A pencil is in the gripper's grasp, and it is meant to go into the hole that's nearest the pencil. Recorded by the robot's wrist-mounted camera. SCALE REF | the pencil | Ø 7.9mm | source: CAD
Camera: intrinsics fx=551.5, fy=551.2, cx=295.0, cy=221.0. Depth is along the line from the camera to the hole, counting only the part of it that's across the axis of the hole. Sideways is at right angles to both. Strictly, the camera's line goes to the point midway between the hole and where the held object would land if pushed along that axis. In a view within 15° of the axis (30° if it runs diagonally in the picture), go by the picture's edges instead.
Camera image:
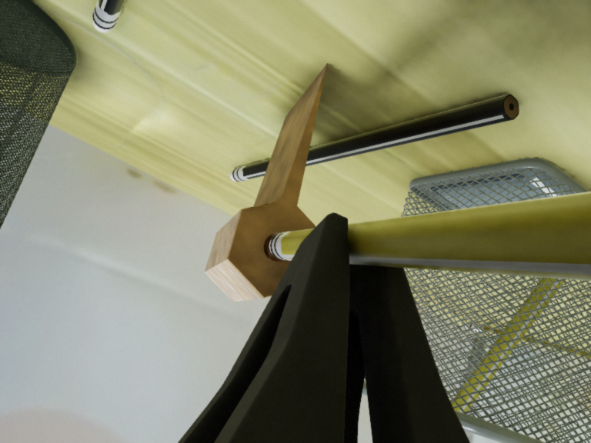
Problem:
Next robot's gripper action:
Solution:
Tilt the pencil's tail end 5° toward the top of the picture and 4° to the far side, pivoting on its leading end. Then push it straight in.
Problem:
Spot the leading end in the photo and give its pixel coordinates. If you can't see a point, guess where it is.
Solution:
(279, 246)
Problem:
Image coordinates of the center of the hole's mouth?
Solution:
(277, 247)
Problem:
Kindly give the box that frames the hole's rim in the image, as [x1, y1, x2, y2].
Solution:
[263, 232, 291, 261]
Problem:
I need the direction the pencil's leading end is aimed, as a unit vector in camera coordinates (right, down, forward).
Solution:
[-0.25, 0.05, 0.97]
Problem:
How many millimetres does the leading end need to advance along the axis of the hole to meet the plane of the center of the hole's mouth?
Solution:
2 mm
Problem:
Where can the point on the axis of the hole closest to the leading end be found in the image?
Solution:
(279, 246)
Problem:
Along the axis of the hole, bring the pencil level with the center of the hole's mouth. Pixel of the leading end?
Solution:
(277, 246)
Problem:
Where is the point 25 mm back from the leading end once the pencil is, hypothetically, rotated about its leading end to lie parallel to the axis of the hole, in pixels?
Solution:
(304, 234)
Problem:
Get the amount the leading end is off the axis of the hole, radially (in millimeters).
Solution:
0 mm
